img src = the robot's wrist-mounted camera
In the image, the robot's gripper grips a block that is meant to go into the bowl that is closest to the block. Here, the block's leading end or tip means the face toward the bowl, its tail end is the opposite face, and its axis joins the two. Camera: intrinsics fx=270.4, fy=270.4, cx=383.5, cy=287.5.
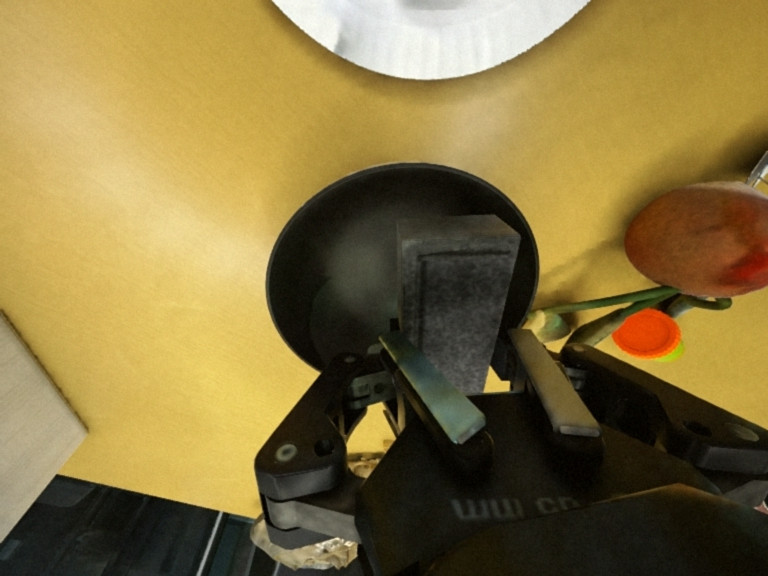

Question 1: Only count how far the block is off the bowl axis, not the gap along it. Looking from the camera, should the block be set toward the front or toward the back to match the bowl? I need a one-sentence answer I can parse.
It should be set toward the front.
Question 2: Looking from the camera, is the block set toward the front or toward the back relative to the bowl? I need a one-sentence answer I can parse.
It is set toward the back.
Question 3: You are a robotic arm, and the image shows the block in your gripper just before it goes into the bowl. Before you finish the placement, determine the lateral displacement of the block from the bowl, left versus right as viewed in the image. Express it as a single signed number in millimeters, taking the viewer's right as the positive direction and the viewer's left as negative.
+19.4 mm
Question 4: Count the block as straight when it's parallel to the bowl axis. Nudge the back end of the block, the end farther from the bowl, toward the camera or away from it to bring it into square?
Away from it
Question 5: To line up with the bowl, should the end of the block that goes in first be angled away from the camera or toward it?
toward
